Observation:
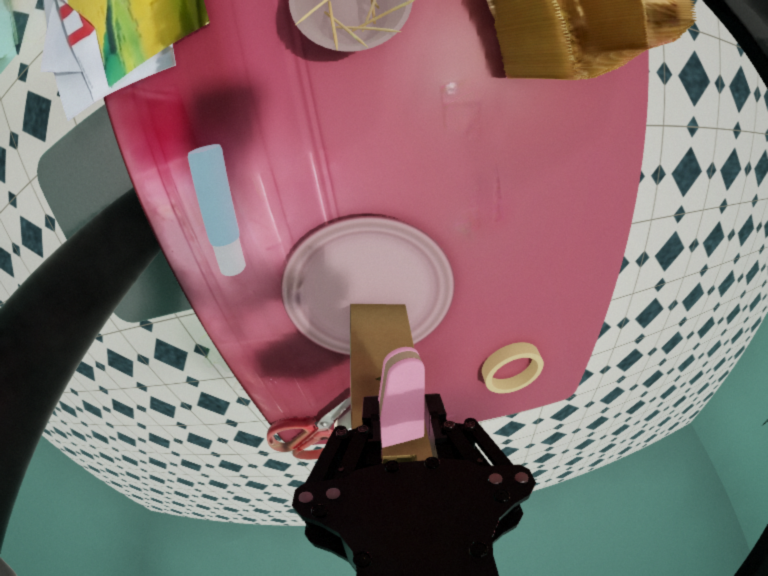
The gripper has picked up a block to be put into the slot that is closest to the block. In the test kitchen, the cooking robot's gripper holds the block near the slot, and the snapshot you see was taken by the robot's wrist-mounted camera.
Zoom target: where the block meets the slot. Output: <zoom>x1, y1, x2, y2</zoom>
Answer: <zoom>320, 320, 500, 500</zoom>
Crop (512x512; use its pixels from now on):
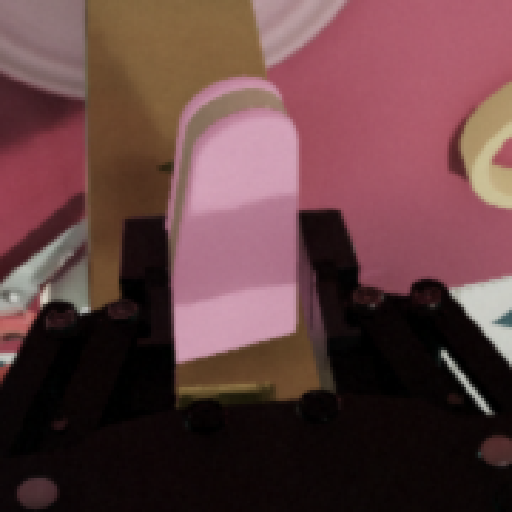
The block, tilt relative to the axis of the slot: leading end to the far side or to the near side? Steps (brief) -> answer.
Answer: If it were straight, the block would be seen about 29° from end-on
It's seen about 26° from end-on
Its rear end leans 29 - 26 = 3° to the near side, so its leading end points to the far side
Final answer: far side
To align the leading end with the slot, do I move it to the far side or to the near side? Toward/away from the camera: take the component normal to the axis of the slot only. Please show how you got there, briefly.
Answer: Leading end at [223, 332], slot at [204, 410]
Gap along the axis ≈ 10.5 mm
Pushed straight in, it lands at [218, 354]
Its miss has a component of 57.7 px to the far side
Scale that way ≈ 3.95 px/mm
Offset = 57.7 / 3.95 = 14.6 mm
Final answer: near side
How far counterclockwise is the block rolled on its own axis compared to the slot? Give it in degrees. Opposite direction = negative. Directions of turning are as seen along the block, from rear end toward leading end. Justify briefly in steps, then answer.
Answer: Across its leading end, its midline runs from [155, 349] to [289, 315]
Matched to the slot, that would run from [153, 337] to [292, 326]
So it's rolled about 11° counterclockwise
Final answer: +11
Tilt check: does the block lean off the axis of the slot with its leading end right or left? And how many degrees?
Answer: right, 3°
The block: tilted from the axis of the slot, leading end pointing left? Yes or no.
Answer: no
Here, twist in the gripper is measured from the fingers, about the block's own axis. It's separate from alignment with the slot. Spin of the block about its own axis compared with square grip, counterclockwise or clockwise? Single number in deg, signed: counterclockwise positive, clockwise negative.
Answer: +13
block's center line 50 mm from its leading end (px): [235, 208]
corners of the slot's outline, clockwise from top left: [127, 388], [274, 382], [281, 429], [130, 437]
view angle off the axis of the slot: 24°
